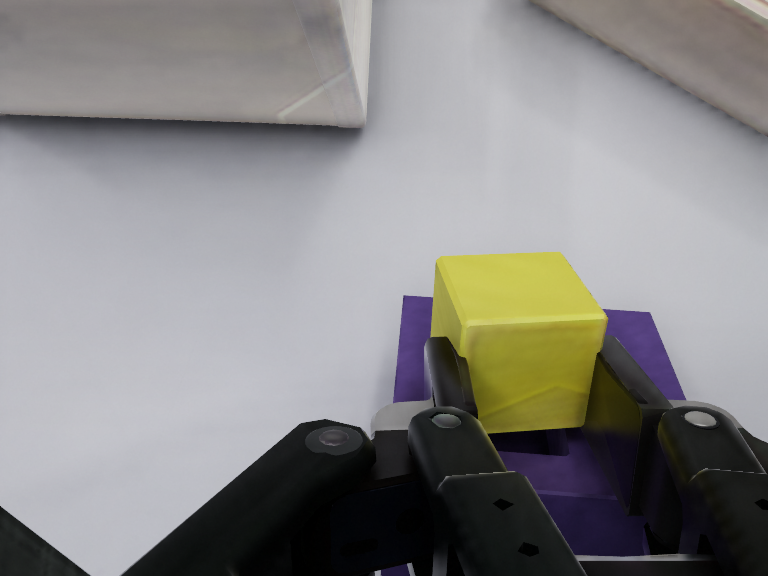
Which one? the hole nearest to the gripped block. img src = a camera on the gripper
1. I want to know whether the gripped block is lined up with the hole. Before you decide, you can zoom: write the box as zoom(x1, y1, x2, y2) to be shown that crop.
zoom(360, 250, 620, 510)
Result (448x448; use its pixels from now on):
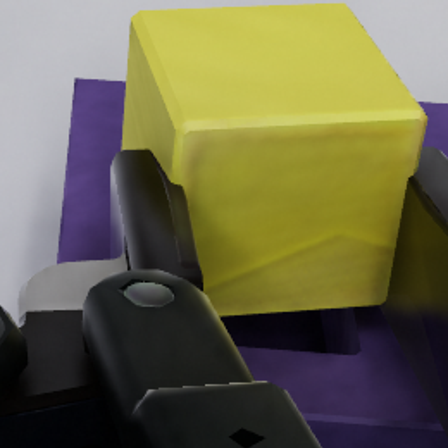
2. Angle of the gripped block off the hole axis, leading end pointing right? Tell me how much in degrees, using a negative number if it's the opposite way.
0
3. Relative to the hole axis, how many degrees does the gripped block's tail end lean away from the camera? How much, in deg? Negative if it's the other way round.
1
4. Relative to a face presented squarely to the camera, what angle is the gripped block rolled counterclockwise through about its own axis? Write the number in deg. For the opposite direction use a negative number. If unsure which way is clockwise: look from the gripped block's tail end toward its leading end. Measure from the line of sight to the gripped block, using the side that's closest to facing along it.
21
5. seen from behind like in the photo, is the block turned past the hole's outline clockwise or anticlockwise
anticlockwise
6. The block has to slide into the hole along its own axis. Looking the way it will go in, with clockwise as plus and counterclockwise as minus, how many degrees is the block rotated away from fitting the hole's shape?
-12°
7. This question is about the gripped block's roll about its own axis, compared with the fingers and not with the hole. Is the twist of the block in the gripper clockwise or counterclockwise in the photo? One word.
counterclockwise
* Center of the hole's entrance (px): [230, 271]
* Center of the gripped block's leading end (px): [245, 247]
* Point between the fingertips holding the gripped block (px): [270, 216]
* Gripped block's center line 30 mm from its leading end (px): [274, 56]
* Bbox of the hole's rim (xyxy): [112, 197, 362, 356]
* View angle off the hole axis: 50°
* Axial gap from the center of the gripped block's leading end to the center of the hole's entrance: 4.6 mm
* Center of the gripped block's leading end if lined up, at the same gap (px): [234, 245]
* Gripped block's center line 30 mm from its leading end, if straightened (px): [274, 58]
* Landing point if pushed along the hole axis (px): [242, 273]
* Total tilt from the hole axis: 1°
